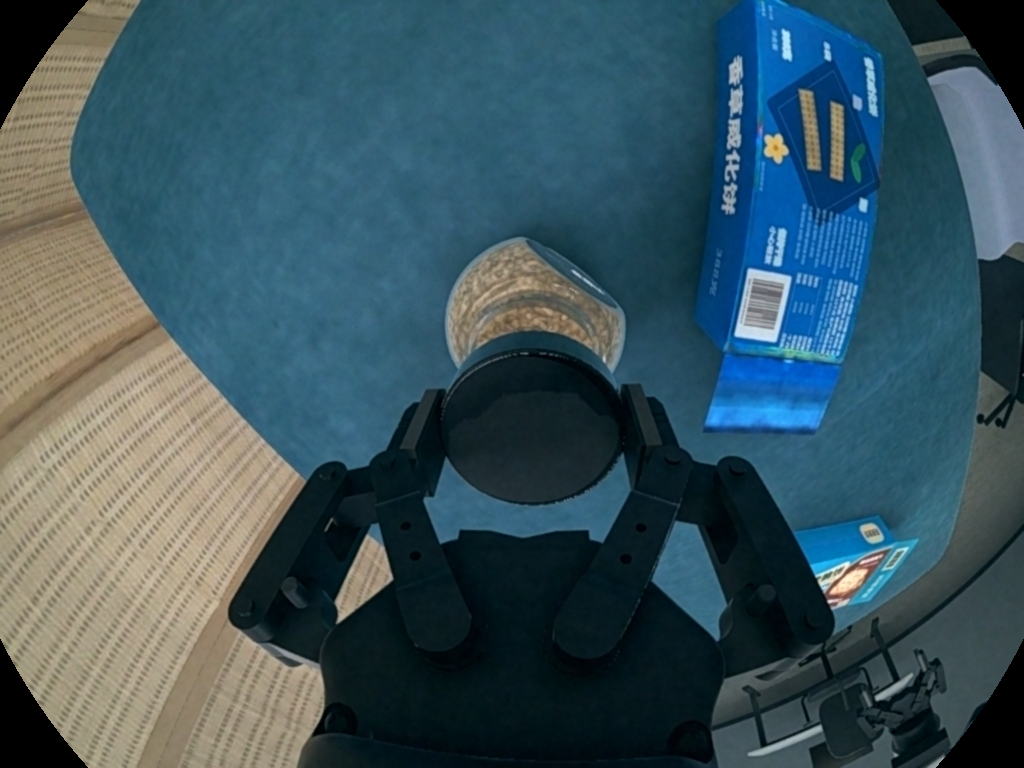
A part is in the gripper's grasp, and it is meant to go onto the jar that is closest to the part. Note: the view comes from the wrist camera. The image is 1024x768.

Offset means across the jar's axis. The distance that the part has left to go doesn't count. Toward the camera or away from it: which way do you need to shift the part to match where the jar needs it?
Toward
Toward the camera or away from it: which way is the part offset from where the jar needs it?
Away
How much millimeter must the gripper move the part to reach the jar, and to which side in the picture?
1.6 mm to the left
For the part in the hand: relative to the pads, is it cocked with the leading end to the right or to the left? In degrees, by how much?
0.0°
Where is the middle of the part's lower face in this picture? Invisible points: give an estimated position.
(534, 411)
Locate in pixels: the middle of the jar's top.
(532, 369)
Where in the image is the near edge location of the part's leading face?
(538, 329)
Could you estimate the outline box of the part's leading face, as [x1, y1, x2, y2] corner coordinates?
[449, 329, 619, 476]
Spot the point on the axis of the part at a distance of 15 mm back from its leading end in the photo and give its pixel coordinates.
(532, 433)
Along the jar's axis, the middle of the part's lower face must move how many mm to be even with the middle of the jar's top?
22.4 mm
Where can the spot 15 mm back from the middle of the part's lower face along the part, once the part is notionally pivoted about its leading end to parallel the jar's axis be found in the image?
(532, 433)
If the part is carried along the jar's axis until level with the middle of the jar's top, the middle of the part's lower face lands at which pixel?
(535, 384)
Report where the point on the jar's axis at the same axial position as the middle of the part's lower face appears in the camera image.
(530, 395)
